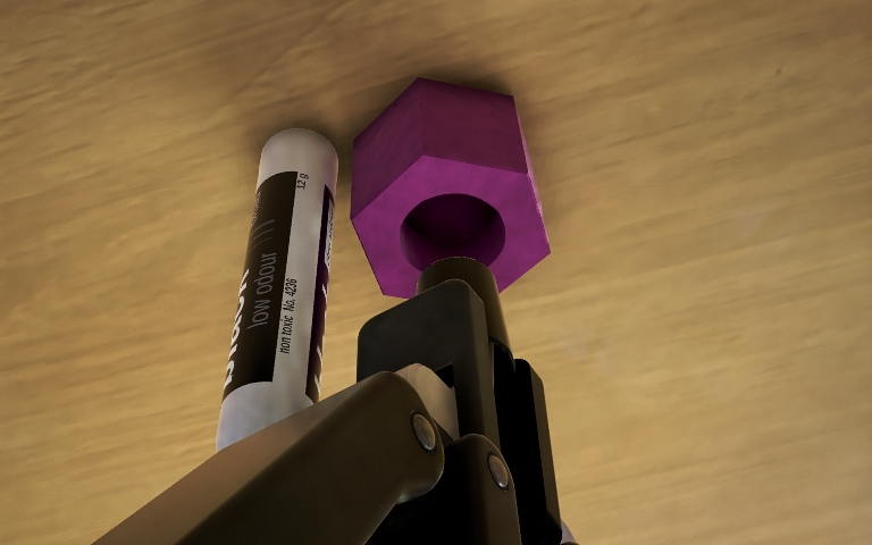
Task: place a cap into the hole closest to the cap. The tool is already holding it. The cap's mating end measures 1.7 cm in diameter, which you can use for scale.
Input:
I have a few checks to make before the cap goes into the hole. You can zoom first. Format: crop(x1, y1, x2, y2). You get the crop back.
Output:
crop(240, 60, 560, 380)
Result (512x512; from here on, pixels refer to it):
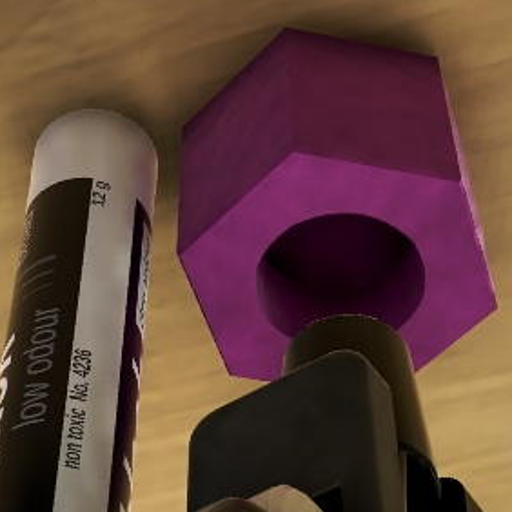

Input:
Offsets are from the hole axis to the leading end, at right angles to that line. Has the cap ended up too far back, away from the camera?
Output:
No

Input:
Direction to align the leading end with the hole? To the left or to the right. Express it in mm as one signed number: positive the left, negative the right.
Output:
0.0

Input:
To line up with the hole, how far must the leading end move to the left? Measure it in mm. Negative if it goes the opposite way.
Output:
0.0

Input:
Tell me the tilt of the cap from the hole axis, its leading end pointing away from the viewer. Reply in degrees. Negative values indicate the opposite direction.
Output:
0

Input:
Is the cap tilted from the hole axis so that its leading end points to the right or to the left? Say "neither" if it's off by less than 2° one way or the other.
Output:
neither

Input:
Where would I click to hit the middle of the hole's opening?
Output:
x=340, y=283

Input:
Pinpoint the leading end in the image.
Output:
x=346, y=362

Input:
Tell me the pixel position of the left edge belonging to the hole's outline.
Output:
x=254, y=290

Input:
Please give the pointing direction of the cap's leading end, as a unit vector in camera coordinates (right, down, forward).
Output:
[-0.03, -0.64, 0.77]

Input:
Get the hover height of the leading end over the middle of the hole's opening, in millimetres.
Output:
25.7

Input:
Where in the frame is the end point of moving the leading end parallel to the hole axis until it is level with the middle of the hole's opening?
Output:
x=336, y=236
